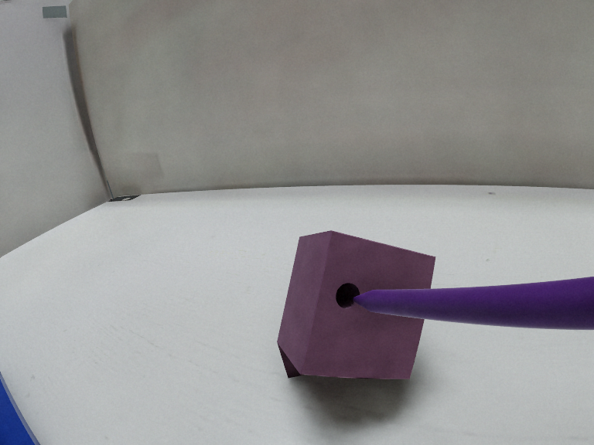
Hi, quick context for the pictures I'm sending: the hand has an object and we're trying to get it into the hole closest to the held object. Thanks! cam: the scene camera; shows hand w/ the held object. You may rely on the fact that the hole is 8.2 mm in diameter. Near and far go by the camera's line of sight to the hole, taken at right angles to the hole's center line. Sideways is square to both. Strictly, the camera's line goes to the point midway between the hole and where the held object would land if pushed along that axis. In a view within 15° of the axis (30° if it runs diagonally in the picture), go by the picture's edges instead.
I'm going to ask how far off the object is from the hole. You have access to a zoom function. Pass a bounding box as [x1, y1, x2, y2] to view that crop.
[310, 260, 420, 370]
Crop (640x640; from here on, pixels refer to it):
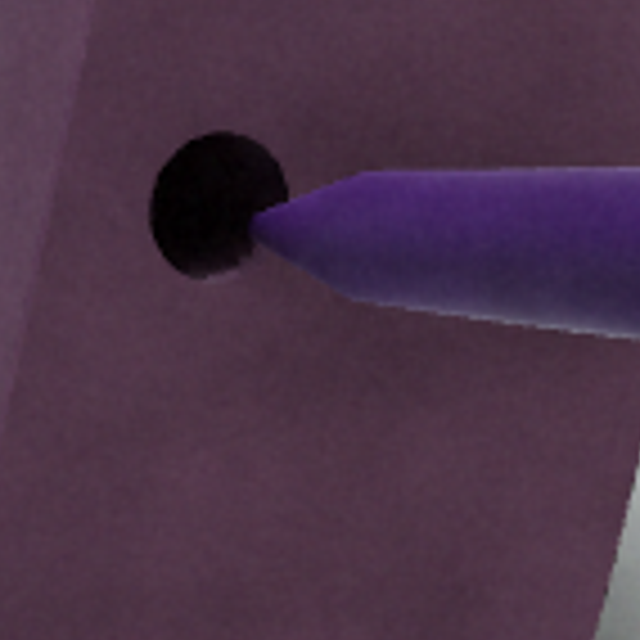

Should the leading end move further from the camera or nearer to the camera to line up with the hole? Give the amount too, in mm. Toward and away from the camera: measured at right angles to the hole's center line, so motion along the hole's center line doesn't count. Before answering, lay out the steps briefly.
Leading end at (261, 228), hole at (220, 207)
Gap along the axis ≈ 4.4 mm
Pushed straight in, it lands at (226, 217)
Its miss has a component of 8.8 px further from the camera
Scale that way ≈ 16.62 px/mm
Offset = 8.8 / 16.62 = 0.5 mm
=> 0.5 mm nearer

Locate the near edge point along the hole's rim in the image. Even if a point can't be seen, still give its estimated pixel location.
(153, 186)

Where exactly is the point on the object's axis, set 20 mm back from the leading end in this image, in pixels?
(449, 242)

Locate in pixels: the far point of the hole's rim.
(284, 227)

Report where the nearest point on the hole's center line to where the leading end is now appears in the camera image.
(254, 218)

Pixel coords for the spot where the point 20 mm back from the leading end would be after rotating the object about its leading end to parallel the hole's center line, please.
(465, 290)
